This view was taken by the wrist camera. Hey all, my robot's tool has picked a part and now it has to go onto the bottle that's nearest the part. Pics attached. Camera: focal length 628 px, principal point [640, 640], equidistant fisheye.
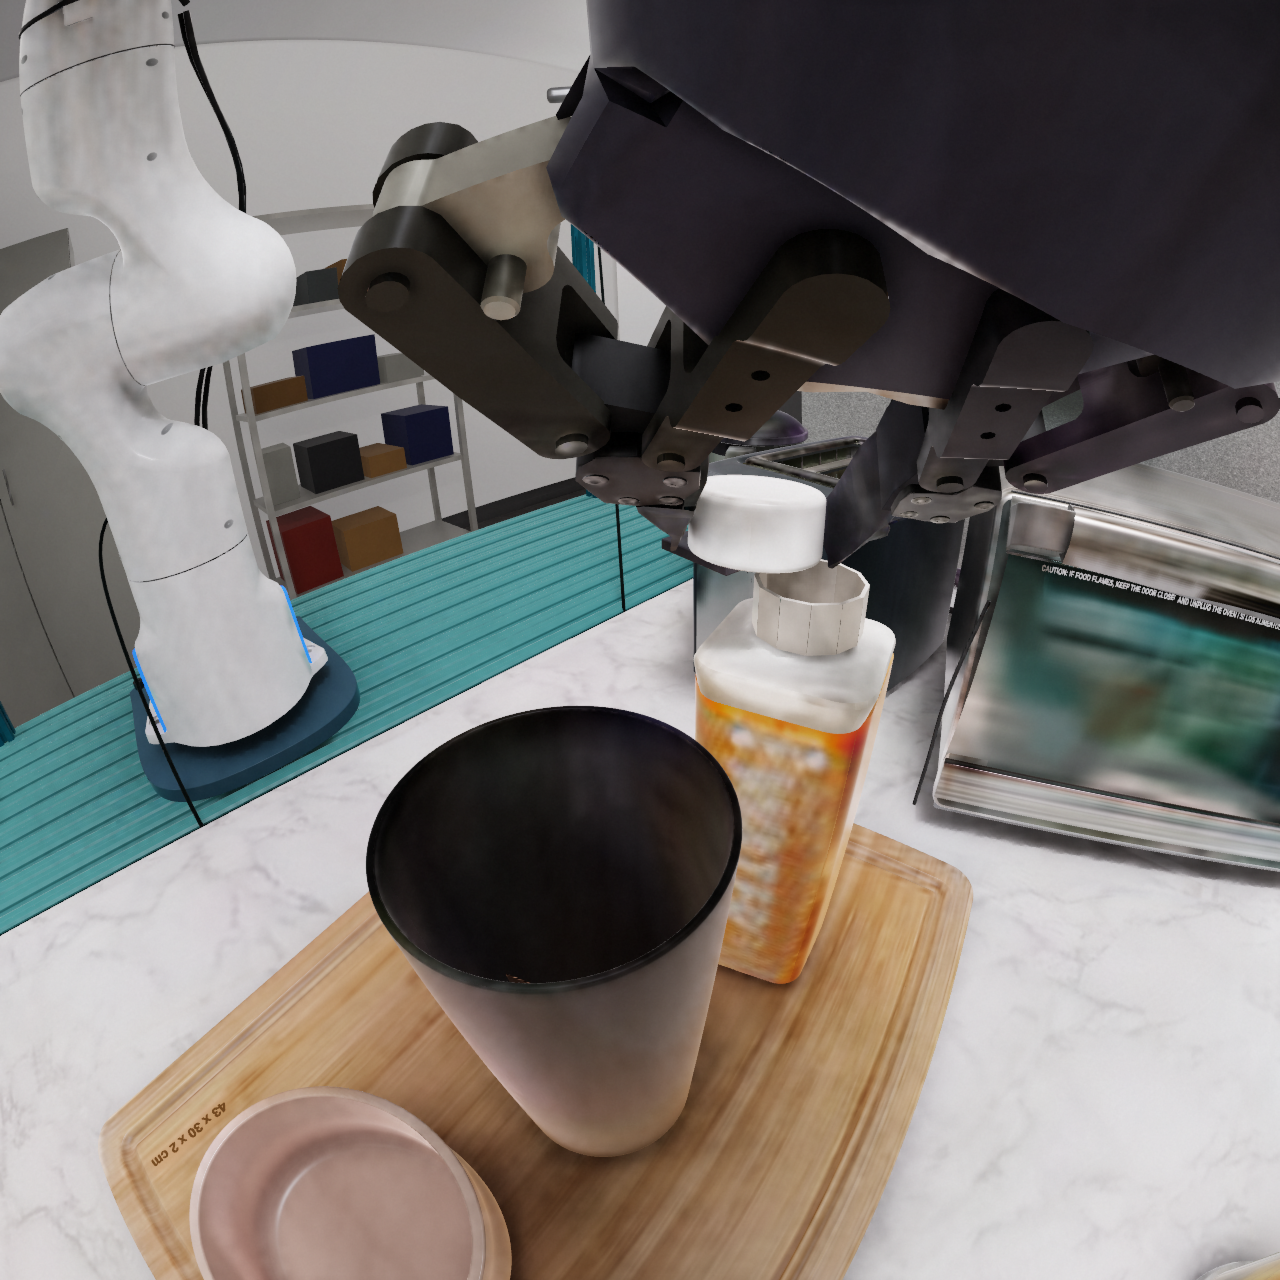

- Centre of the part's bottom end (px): [754, 551]
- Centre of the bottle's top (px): [812, 579]
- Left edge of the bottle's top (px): [754, 575]
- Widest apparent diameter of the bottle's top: 114 px
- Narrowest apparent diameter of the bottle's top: 47 px
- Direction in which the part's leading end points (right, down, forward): [-0.03, 0.90, 0.44]
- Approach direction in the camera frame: [0.03, 0.87, 0.50]
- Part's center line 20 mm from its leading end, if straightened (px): [757, 490]
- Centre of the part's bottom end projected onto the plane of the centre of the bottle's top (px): [753, 575]
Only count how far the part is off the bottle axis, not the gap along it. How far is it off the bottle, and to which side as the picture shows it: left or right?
18.7 mm to the left
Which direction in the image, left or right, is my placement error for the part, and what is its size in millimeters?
Left, 18.7 mm
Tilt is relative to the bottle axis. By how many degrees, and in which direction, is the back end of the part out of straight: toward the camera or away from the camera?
5°, away from the camera
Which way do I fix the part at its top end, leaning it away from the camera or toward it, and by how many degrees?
Toward the camera, 5°
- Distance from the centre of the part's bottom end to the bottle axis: 18.7 mm
